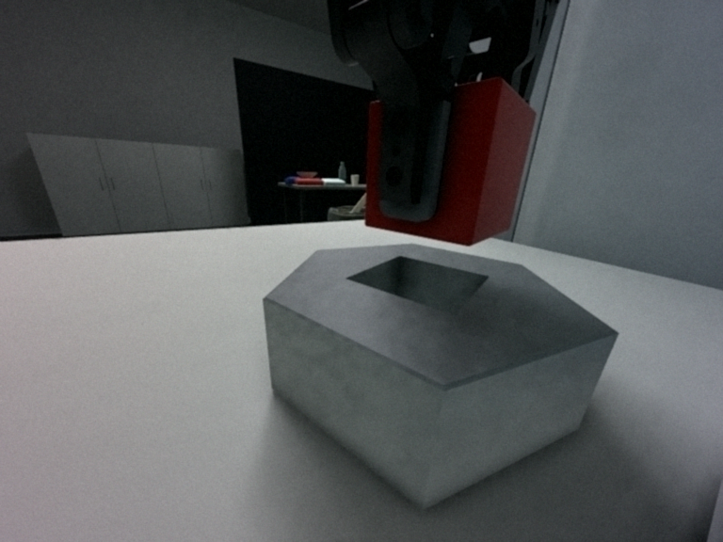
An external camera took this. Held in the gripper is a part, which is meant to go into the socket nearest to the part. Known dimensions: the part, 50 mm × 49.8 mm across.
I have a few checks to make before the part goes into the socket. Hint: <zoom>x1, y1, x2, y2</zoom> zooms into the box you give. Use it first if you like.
<zoom>220, 40, 600, 420</zoom>
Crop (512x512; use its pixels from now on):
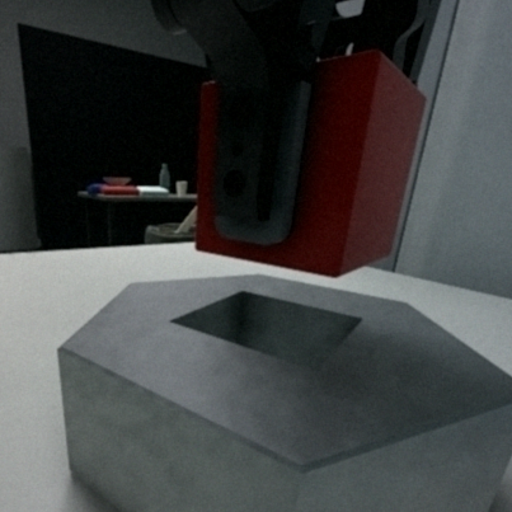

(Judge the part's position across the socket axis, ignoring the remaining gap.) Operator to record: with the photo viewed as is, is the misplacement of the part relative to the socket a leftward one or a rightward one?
Rightward

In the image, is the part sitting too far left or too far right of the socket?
Right

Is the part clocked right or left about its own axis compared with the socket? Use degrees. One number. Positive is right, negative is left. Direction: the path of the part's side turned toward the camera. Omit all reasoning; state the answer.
-5

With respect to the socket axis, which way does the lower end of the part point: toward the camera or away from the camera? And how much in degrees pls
0°

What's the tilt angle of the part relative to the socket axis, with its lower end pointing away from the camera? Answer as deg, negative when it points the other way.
0

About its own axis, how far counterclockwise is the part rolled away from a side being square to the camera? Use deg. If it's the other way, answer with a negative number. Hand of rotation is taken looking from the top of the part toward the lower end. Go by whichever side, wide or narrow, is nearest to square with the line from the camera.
-26

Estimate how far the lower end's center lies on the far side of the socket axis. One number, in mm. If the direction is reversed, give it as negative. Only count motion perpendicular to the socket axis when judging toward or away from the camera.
3.3
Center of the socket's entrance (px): [269, 319]
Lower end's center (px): [293, 254]
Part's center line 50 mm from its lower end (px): [316, 89]
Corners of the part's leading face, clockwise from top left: [193, 251], [268, 239], [391, 257], [337, 280]
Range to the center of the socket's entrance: 13.3 cm
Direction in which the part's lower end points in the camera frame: [-0.04, 0.94, 0.34]
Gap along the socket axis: 24.2 mm
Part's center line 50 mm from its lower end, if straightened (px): [316, 89]
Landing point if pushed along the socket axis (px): [284, 318]
